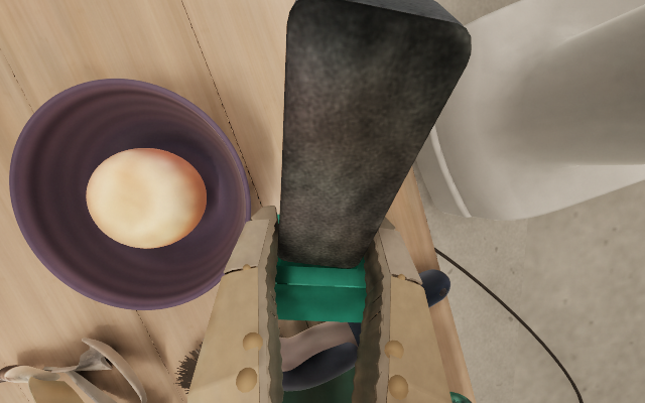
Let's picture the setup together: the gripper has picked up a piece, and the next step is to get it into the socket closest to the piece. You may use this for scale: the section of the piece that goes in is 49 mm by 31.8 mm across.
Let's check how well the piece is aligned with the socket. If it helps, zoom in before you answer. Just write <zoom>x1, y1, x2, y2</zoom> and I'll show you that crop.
<zoom>160, 0, 530, 370</zoom>
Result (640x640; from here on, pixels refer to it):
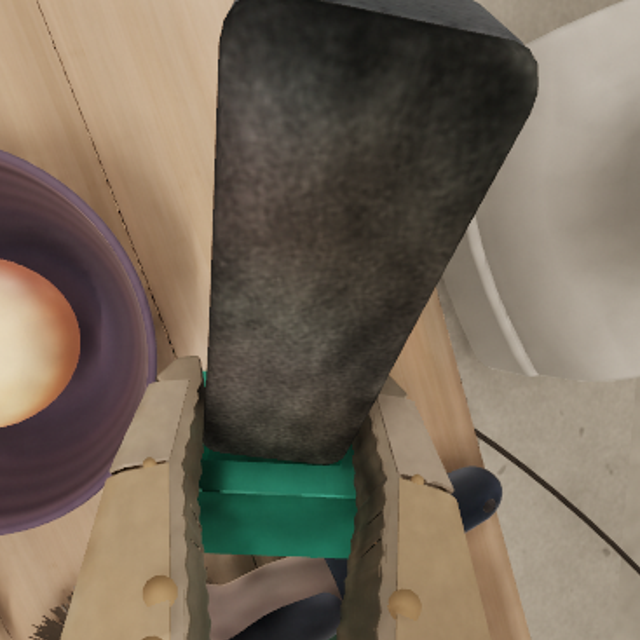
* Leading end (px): (273, 422)
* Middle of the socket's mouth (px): (273, 427)
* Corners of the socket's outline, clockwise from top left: (212, 393), (334, 399), (343, 466), (200, 459)
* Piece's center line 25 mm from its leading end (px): (283, 383)
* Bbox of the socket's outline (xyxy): [200, 393, 343, 466]
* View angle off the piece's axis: 32 deg
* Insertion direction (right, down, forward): [-0.07, 0.78, 0.62]
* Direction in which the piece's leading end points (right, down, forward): [-0.15, 0.65, 0.75]
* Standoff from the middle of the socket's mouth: 4.5 mm
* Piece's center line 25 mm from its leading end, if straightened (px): (277, 372)
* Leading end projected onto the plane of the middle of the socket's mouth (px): (272, 430)
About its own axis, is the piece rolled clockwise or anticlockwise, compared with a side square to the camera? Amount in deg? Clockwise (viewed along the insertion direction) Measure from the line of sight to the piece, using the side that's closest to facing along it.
9 deg anticlockwise
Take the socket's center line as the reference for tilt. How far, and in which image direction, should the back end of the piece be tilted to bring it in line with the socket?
5° to the left
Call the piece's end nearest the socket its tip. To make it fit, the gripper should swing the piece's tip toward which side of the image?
Right
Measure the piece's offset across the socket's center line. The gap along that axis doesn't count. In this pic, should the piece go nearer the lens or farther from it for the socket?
Farther
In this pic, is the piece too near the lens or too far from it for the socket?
Too near
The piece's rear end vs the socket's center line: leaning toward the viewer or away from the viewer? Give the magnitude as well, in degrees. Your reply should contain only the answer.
10 deg toward
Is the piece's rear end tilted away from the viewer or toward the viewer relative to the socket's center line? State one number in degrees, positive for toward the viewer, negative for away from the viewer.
10
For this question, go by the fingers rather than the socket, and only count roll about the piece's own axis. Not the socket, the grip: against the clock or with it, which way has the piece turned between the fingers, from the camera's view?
with
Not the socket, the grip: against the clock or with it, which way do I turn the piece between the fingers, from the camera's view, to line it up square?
against
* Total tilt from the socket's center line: 11 deg
